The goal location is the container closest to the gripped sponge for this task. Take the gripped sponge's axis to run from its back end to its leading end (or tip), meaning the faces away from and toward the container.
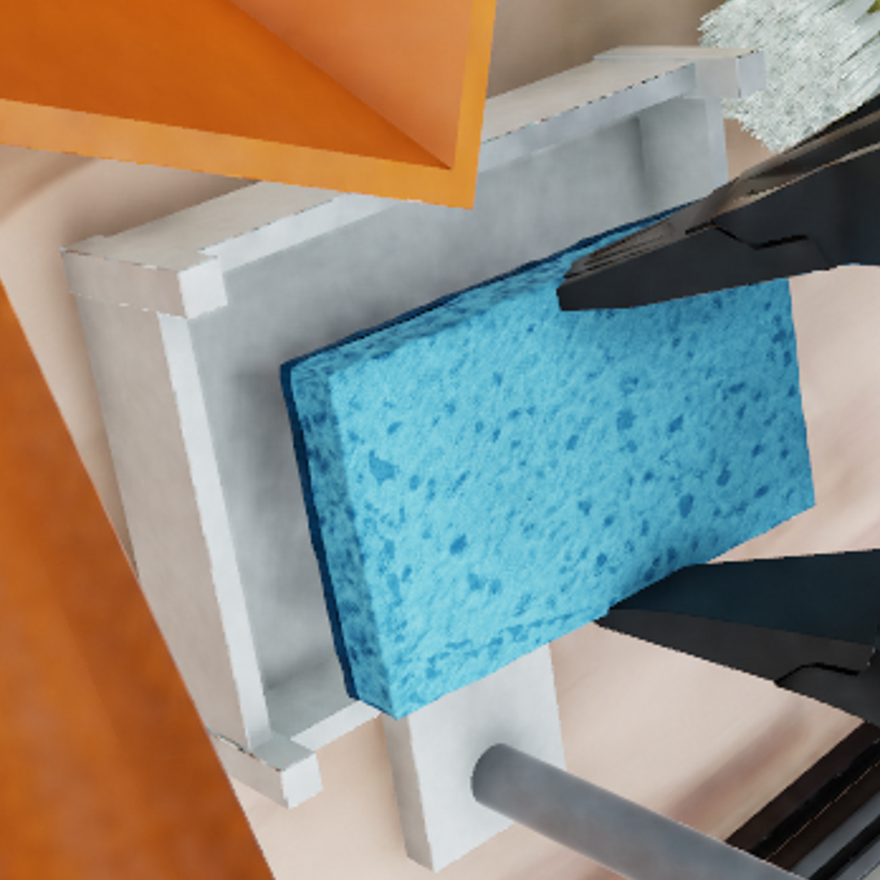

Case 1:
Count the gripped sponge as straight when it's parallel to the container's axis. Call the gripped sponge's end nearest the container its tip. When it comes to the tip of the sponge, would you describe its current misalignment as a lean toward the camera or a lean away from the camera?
Away
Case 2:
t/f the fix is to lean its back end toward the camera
false
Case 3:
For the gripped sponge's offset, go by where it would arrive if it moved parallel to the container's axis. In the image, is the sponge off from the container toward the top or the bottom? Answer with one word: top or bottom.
bottom
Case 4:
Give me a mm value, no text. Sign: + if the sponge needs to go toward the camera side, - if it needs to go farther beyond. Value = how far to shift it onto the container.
3.3
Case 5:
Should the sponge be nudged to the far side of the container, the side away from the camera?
No
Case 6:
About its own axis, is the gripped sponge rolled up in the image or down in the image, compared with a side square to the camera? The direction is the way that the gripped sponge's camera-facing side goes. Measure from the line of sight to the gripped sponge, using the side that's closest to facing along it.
Down
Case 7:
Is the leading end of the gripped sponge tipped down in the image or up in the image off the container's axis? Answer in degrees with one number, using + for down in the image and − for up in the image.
+1
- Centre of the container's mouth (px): (497, 402)
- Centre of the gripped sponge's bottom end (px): (536, 434)
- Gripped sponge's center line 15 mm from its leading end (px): (593, 446)
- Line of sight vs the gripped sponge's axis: 42 degrees
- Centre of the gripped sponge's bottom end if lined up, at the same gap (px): (529, 410)
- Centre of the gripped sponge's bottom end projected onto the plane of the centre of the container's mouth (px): (504, 426)
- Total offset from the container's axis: 5.1 mm
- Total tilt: 5 degrees
